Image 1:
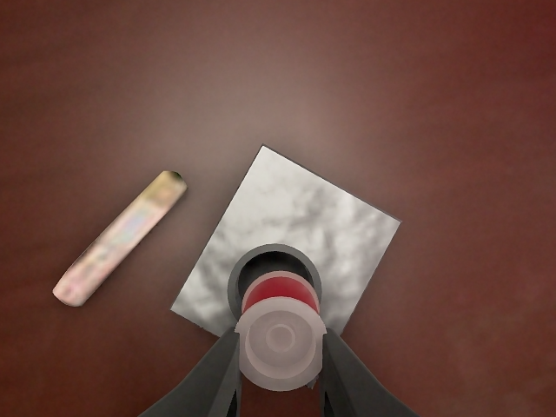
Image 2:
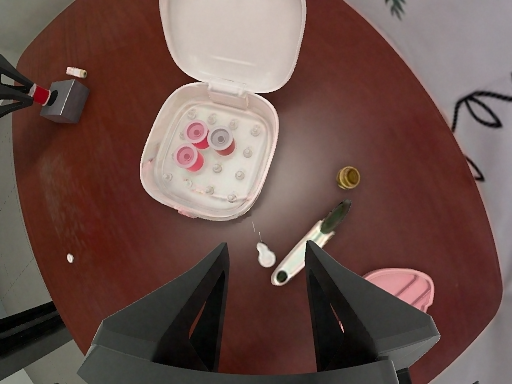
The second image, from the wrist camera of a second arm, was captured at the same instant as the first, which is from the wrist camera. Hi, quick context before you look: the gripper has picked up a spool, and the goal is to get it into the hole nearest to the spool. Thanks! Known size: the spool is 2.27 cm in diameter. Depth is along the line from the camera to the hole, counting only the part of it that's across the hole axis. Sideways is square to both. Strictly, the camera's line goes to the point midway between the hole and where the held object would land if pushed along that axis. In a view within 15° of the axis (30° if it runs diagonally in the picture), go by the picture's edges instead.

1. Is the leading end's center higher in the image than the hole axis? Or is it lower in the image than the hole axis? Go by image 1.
lower
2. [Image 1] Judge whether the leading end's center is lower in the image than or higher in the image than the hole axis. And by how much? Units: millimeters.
lower, 3.9 mm
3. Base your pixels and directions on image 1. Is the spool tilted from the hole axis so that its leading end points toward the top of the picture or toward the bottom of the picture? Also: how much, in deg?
up, 8 degrees
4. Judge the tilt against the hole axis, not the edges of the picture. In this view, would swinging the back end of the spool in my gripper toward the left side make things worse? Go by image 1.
Yes
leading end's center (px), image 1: (280, 308)
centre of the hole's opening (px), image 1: (274, 291)
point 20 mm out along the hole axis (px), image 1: (276, 300)
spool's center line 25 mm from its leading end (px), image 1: (280, 341)
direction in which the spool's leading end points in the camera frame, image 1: [0.01, -0.10, 1.00]
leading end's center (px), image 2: (46, 98)
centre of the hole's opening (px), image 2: (52, 98)
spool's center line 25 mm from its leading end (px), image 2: (32, 92)
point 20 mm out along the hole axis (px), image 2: (42, 92)
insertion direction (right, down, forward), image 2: [0.05, 0.09, 1.00]
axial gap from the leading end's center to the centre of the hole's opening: 8.1 mm
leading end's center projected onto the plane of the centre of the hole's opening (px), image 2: (50, 100)
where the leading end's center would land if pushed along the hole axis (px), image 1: (279, 303)
